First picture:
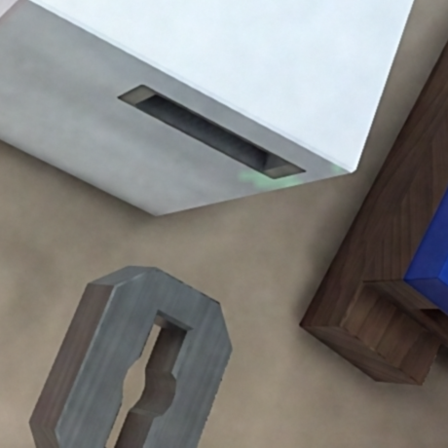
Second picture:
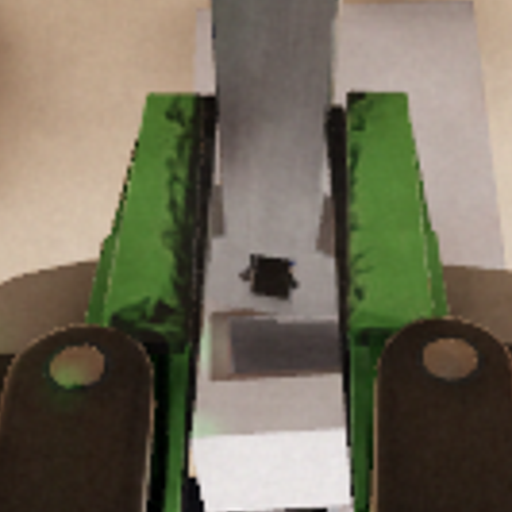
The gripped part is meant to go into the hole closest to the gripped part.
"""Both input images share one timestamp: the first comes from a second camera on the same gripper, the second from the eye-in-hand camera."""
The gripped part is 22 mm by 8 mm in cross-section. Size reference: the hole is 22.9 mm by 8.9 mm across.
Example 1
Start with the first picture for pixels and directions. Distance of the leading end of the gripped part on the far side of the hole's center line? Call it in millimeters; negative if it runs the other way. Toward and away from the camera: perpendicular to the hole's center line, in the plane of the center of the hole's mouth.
2.9

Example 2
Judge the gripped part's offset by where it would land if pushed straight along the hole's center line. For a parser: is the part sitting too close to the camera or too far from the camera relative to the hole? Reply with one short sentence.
It is too far from the camera.

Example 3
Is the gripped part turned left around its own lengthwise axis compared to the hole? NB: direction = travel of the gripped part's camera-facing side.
No

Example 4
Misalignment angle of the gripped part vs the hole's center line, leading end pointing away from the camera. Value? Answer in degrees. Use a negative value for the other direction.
1
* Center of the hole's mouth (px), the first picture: (211, 134)
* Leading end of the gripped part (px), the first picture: (173, 284)
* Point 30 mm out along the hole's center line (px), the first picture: (135, 326)
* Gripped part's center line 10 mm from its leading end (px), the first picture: (147, 350)
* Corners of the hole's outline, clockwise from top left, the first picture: (134, 104), (156, 93), (289, 164), (261, 171)
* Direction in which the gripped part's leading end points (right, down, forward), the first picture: [0.36, -0.86, 0.37]
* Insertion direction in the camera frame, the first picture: [0.35, -0.87, 0.35]
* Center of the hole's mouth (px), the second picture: (297, 341)
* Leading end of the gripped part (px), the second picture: (273, 285)
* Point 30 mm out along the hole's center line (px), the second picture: (299, 278)
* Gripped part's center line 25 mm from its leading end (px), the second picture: (275, 227)
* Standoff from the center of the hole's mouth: 22.0 mm
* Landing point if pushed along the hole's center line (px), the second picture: (274, 331)
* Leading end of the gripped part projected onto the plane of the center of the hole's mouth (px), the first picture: (227, 147)

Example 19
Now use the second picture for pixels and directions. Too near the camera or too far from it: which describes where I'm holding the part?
Too far from it.
